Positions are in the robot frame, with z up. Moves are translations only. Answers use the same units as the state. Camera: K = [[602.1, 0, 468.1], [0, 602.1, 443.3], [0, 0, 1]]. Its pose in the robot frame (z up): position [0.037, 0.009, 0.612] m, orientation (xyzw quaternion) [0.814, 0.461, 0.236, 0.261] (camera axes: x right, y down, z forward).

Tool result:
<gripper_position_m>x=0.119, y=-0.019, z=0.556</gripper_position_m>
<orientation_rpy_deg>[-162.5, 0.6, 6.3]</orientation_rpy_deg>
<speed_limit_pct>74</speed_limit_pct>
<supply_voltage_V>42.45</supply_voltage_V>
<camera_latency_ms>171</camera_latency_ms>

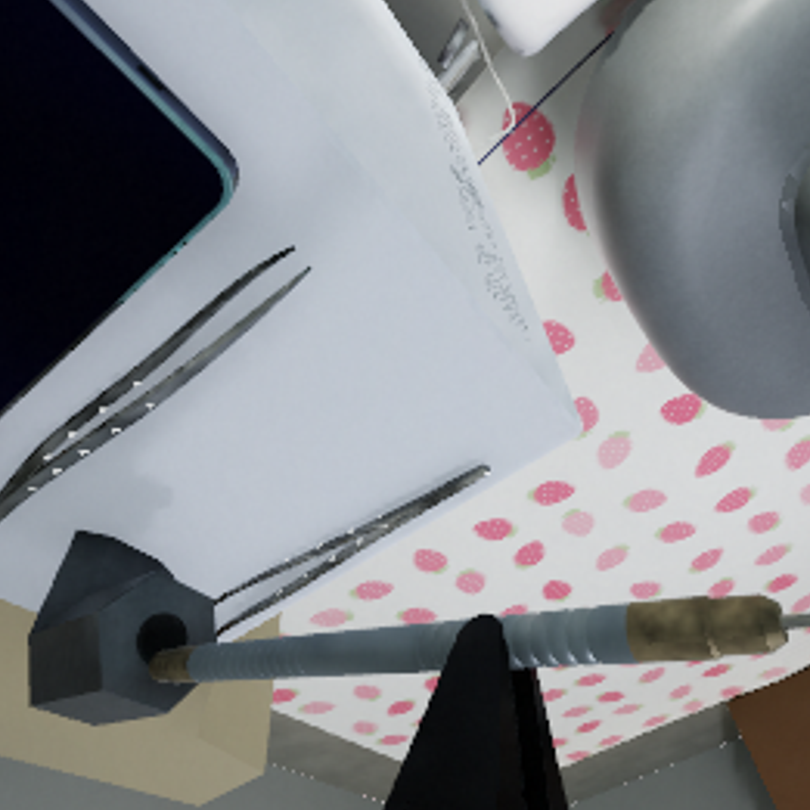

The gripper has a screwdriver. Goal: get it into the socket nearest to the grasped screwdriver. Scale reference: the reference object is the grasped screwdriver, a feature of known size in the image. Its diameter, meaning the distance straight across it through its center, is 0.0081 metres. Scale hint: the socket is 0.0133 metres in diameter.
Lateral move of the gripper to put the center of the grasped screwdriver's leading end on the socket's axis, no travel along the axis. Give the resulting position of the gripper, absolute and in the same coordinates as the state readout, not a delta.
x=0.117, y=-0.017, z=0.550
